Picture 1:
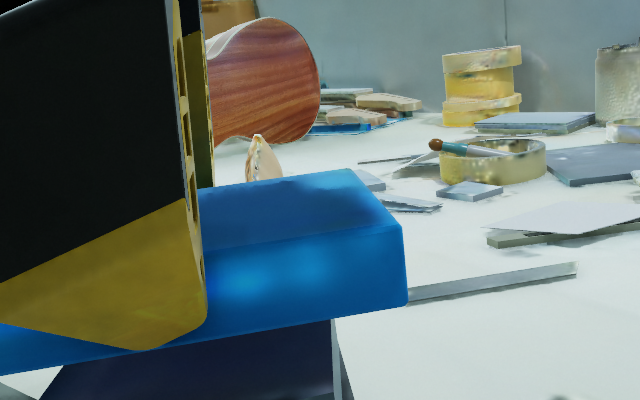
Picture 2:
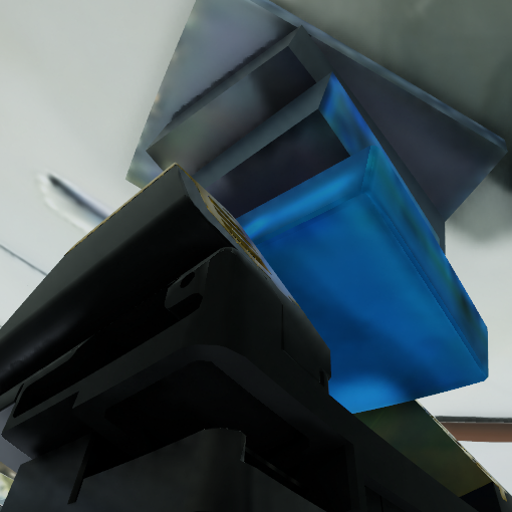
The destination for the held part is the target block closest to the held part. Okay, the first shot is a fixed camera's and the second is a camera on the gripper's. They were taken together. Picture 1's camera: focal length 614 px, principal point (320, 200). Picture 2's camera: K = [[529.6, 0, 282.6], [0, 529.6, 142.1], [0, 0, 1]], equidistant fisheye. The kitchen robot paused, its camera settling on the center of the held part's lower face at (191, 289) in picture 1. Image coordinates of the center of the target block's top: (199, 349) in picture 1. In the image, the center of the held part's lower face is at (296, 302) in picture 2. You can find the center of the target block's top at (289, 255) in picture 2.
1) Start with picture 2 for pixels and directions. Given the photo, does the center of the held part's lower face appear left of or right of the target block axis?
right
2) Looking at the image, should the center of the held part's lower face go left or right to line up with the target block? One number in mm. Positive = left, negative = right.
6
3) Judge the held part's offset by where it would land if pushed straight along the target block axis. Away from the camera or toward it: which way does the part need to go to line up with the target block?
toward
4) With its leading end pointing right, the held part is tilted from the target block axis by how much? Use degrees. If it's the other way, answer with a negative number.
1
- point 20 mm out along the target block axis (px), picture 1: (185, 274)
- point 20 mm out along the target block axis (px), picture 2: (273, 303)
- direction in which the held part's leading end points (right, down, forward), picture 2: [0.25, -0.50, 0.83]
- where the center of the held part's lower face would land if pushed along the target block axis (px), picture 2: (305, 271)
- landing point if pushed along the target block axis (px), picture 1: (200, 337)
